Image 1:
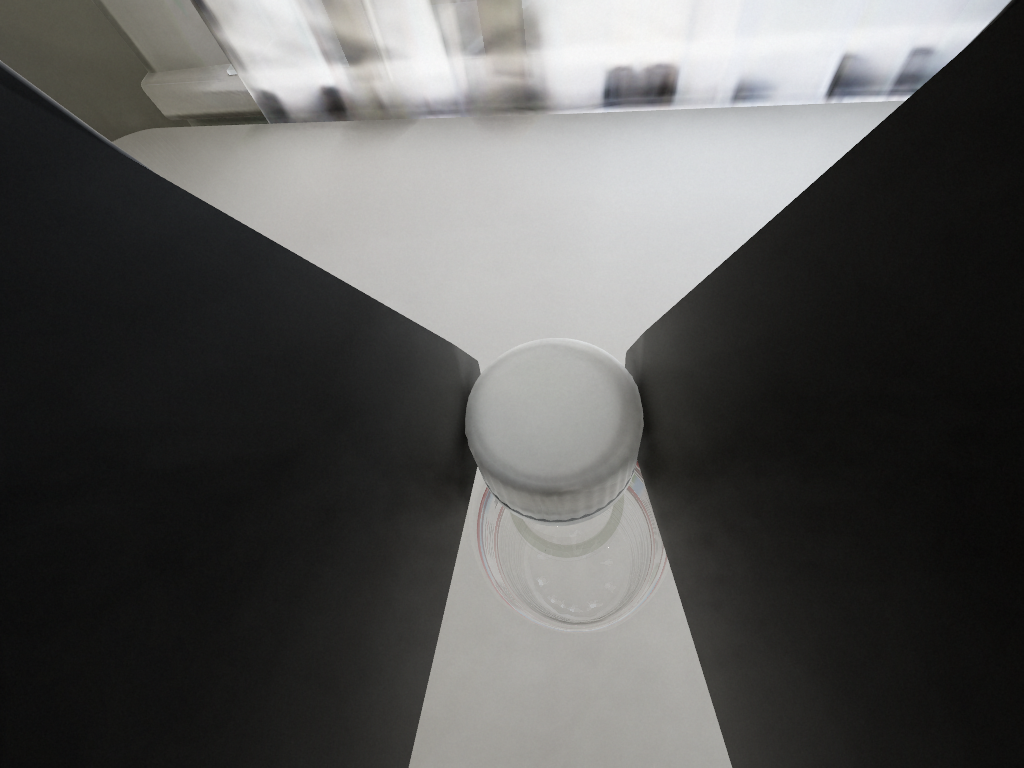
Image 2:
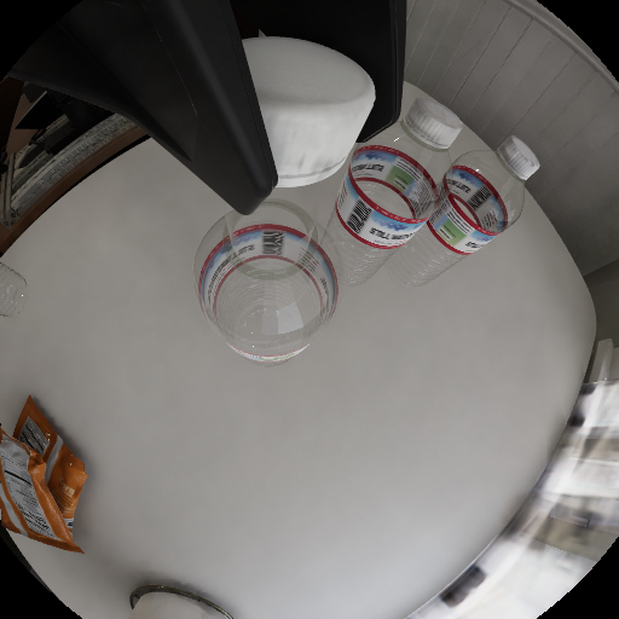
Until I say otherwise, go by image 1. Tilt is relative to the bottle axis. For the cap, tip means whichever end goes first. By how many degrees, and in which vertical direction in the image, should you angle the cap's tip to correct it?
6° up

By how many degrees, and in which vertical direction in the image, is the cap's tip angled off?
6° down
